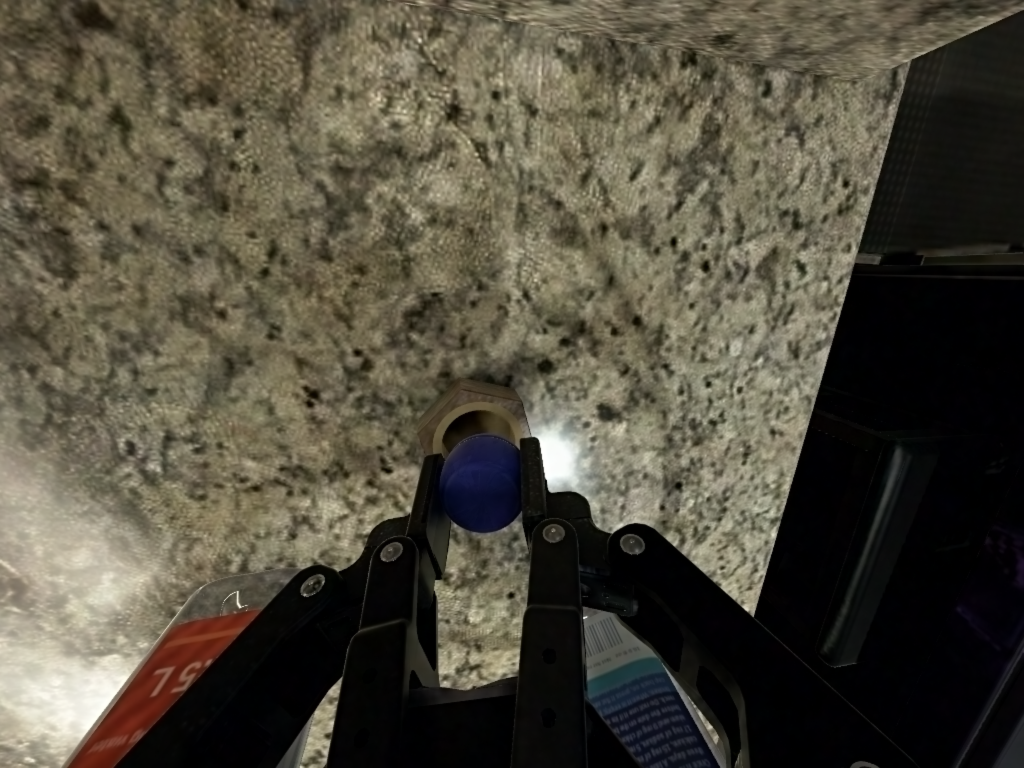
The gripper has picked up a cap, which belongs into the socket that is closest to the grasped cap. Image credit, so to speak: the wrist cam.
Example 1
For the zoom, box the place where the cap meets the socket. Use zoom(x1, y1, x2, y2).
zoom(380, 370, 570, 560)
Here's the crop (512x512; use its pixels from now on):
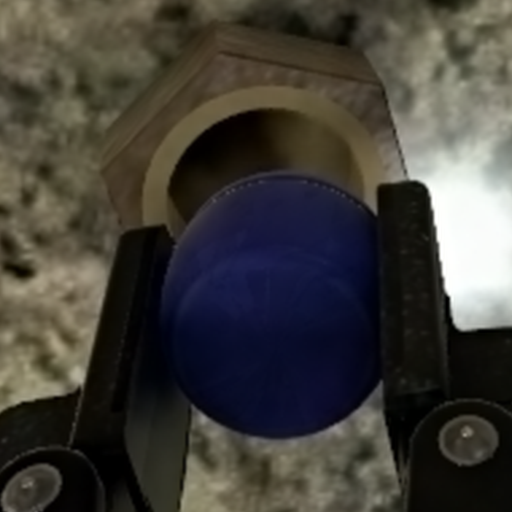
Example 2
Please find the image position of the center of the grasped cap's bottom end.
(288, 265)
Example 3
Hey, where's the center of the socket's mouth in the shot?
(267, 201)
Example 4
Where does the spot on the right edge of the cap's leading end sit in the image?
(392, 247)
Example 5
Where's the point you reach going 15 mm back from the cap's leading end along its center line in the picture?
(280, 321)
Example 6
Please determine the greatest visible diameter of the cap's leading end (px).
211
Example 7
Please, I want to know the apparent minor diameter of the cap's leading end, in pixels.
191
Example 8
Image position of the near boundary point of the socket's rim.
(246, 110)
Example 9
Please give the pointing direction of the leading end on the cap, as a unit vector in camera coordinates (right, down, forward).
[0.00, -0.26, 0.97]
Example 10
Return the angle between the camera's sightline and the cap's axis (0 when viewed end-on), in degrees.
28
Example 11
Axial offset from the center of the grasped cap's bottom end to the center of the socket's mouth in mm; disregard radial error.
24.0 mm
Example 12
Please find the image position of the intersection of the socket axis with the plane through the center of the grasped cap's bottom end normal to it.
(283, 275)
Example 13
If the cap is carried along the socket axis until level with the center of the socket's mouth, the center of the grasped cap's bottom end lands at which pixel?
(271, 192)
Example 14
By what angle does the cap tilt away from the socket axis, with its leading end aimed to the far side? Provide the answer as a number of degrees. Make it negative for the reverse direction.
4
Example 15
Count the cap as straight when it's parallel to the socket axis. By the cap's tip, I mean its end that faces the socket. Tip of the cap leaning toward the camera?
No
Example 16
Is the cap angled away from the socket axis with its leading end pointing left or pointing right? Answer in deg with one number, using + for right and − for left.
10
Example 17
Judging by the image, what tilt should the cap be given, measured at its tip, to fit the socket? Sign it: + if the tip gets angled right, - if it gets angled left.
-10°
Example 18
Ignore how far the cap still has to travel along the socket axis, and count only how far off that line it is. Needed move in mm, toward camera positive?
-1.4 mm
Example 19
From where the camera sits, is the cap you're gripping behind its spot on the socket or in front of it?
In front
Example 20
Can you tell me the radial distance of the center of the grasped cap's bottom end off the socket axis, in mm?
1.7
